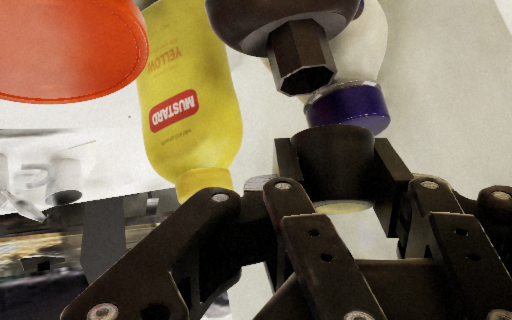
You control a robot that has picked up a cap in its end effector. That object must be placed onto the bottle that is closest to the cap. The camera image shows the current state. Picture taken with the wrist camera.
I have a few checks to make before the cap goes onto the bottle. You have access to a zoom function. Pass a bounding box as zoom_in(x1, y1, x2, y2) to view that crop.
zoom_in(180, 0, 450, 270)
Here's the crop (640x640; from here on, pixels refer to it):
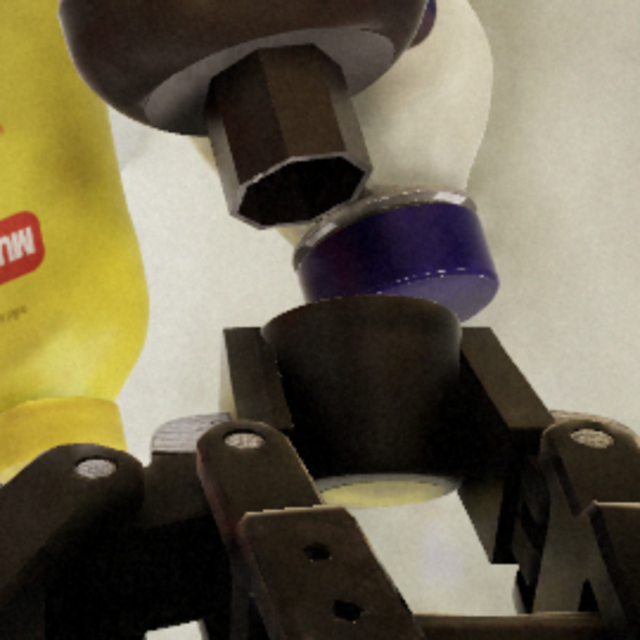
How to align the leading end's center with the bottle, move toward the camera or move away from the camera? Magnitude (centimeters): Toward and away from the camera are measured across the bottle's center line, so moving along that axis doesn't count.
away, 0.80 cm
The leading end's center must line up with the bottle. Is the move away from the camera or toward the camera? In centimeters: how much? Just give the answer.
away, 0.80 cm
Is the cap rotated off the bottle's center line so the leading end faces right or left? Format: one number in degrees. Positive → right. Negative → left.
12
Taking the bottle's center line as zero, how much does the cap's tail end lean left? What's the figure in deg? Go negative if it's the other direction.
12
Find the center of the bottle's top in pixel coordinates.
(300, 192)
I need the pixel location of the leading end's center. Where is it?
(357, 331)
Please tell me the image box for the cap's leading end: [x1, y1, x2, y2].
[258, 293, 460, 364]
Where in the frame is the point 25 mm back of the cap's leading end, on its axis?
(368, 484)
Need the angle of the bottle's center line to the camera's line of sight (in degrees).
63 degrees
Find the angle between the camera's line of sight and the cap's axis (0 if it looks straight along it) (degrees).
70 degrees
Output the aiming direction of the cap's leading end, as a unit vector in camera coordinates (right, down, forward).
[-0.01, -0.95, 0.31]
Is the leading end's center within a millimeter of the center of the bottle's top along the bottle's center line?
no
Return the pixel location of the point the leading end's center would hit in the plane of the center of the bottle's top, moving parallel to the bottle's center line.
(309, 167)
